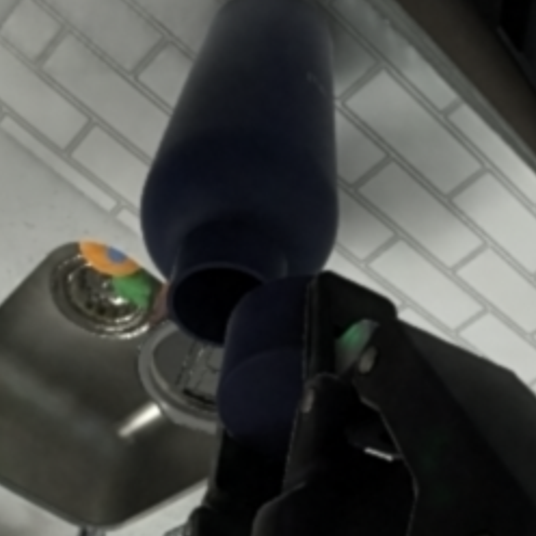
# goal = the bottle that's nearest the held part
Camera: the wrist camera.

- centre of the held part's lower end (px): (307, 336)
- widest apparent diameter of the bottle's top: 118 px
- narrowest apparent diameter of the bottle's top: 85 px
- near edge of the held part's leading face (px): (316, 273)
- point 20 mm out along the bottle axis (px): (218, 355)
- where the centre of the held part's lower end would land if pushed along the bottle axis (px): (308, 274)
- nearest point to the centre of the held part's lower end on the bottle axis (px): (216, 369)
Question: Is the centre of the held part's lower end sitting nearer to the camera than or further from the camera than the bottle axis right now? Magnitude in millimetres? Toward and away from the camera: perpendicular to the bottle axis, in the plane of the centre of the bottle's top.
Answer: nearer, 16 mm
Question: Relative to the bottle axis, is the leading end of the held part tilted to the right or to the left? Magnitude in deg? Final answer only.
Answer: right, 1.4 degrees
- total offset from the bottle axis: 29 mm
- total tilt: 3.8 degrees
